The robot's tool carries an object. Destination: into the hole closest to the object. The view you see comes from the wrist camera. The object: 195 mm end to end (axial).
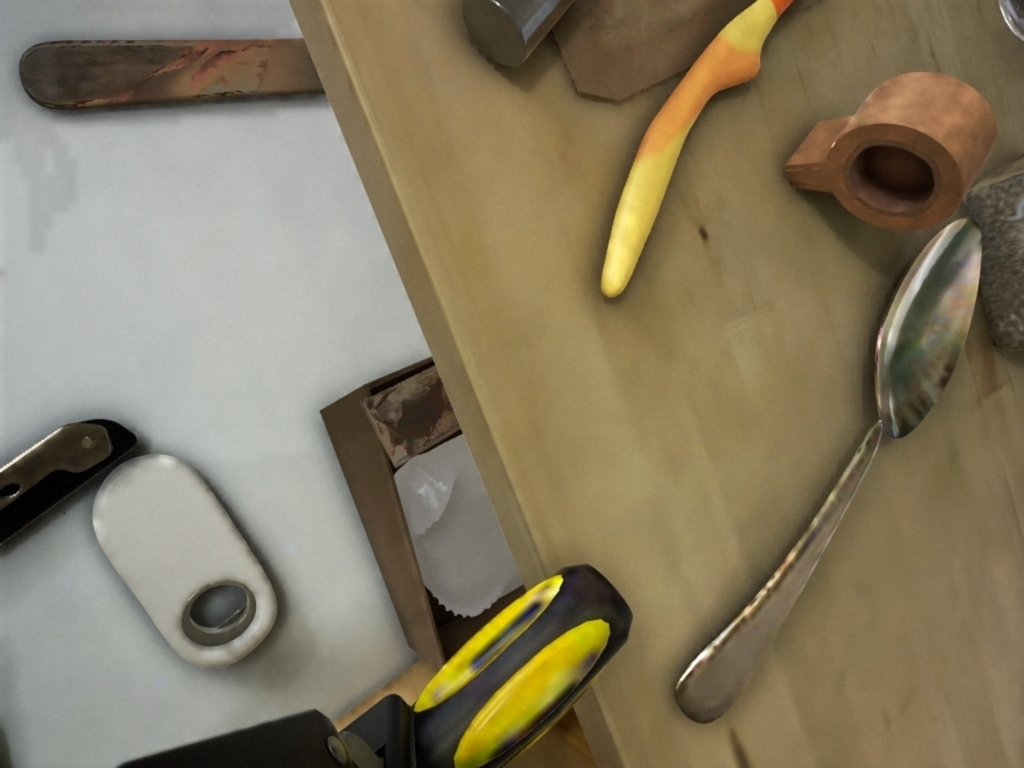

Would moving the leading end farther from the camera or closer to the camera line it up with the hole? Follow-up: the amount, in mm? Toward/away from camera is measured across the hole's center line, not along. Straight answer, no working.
Closer, 10 mm

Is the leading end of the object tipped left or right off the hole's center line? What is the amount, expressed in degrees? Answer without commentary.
Right, 11.6°

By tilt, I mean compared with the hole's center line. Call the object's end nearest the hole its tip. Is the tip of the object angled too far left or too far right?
Too far right

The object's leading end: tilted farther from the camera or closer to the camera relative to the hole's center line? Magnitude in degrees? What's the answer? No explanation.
Farther, 1.6°

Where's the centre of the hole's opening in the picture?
(890, 179)

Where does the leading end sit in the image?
(610, 588)

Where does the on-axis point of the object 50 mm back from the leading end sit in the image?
(458, 731)

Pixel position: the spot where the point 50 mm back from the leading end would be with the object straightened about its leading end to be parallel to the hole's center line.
(489, 764)

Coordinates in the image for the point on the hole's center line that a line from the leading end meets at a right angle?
(615, 582)

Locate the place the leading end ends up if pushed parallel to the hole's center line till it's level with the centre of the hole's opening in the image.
(875, 199)
